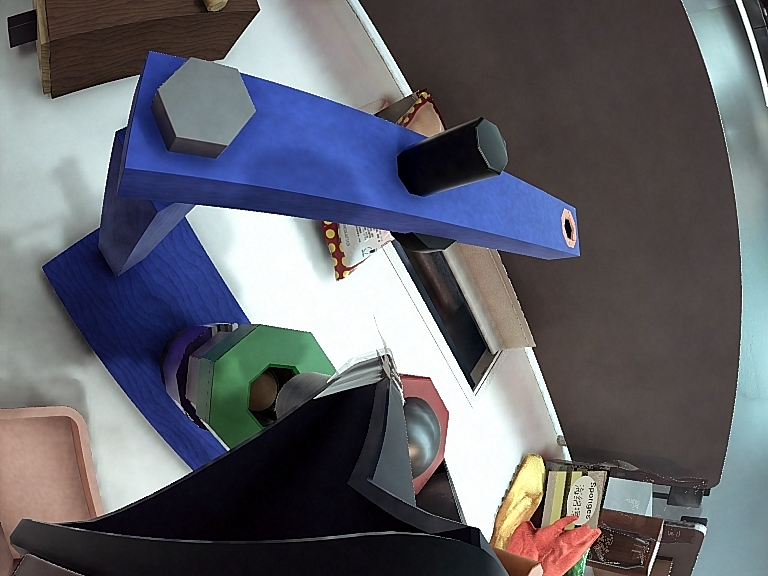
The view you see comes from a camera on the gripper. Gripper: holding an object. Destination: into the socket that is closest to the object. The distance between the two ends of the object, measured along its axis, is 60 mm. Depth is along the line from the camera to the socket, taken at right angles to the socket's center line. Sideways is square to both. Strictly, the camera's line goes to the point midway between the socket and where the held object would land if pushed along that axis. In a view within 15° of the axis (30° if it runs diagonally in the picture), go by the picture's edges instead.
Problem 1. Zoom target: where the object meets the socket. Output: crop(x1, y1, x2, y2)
crop(170, 200, 470, 500)
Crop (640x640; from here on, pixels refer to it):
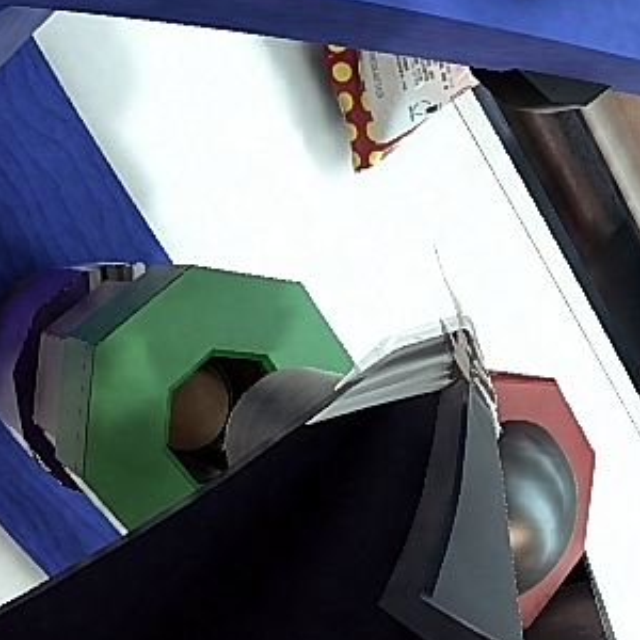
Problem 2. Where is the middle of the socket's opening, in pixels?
[232, 422]
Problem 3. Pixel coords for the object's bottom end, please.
[280, 436]
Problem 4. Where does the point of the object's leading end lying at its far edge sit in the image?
[332, 454]
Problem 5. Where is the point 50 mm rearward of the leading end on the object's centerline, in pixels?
[488, 508]
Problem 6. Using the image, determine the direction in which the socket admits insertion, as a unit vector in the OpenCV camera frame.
[-0.67, 0.07, 0.74]
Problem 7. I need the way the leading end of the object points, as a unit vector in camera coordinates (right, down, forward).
[-0.66, 0.06, 0.75]
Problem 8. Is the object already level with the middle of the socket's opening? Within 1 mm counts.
no
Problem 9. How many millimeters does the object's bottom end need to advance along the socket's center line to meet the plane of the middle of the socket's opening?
33 mm
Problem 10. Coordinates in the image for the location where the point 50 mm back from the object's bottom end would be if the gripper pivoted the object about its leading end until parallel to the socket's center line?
[492, 504]
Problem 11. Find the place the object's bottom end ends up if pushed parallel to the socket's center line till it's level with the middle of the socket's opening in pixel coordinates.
[198, 406]
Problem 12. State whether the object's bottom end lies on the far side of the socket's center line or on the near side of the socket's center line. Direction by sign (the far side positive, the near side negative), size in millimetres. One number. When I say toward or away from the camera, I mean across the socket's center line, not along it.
-8
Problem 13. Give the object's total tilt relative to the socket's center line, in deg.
0.9 deg
